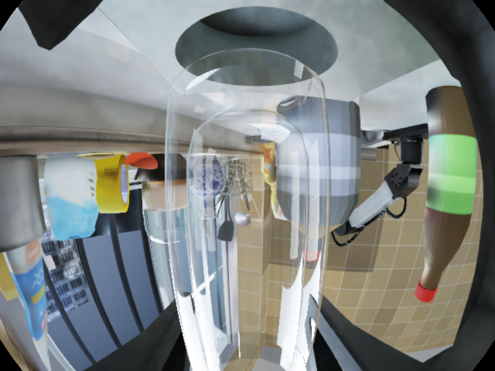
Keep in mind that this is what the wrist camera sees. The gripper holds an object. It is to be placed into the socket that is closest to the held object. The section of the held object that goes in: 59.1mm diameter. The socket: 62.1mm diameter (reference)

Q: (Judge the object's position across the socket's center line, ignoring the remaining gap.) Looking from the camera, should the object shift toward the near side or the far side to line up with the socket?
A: Near side
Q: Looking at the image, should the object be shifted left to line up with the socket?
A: No
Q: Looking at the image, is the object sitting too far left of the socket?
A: Yes
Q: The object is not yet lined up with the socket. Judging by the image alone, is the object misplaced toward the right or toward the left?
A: Toward the left
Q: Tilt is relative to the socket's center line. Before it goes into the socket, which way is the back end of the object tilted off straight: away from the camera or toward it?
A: The back end is tilted 6° toward the camera.
